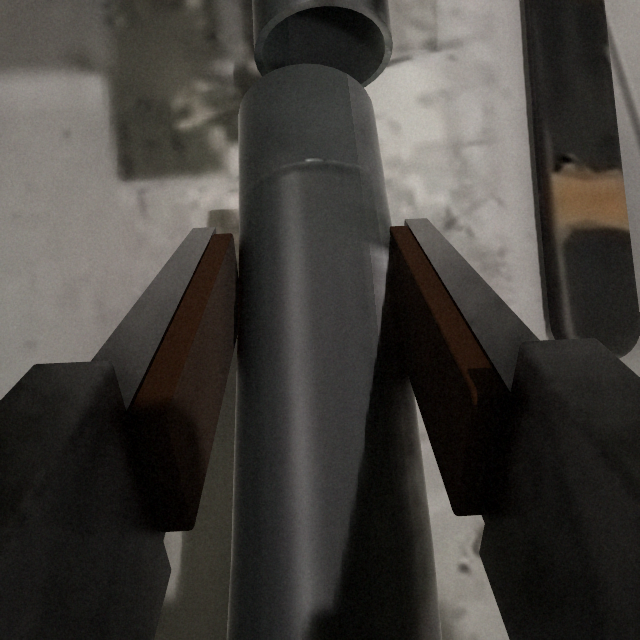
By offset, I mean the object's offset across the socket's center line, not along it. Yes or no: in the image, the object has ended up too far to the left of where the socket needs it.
Yes
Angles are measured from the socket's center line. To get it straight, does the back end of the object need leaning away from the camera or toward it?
Away from the camera
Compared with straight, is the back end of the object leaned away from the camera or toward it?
Toward the camera
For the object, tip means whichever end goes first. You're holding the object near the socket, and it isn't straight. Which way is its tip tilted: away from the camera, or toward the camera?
away
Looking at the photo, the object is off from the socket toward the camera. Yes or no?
Yes
